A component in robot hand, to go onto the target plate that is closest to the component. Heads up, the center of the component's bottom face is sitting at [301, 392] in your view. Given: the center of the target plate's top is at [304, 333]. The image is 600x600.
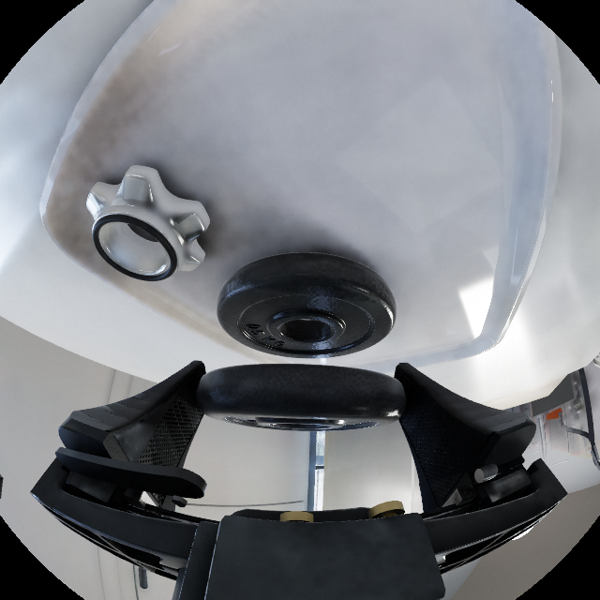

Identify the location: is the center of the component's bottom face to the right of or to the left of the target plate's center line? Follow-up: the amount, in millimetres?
left, 0.4 mm

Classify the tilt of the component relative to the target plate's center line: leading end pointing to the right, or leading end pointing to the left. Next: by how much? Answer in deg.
0°

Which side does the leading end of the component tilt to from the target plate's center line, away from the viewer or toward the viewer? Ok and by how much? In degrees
away, 1°

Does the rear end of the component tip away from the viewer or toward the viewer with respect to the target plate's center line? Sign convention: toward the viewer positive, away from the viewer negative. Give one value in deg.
1

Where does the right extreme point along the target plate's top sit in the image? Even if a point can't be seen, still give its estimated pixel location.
[388, 335]

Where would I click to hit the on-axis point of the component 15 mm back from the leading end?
[300, 424]

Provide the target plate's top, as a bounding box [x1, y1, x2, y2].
[218, 283, 391, 359]

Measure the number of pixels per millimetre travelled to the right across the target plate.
1.9

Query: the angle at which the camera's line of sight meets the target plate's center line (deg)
66°

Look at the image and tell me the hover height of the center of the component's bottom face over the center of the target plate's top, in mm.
31.0 mm

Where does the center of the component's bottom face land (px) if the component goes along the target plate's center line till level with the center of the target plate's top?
[303, 332]

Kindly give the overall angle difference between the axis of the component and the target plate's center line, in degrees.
2°
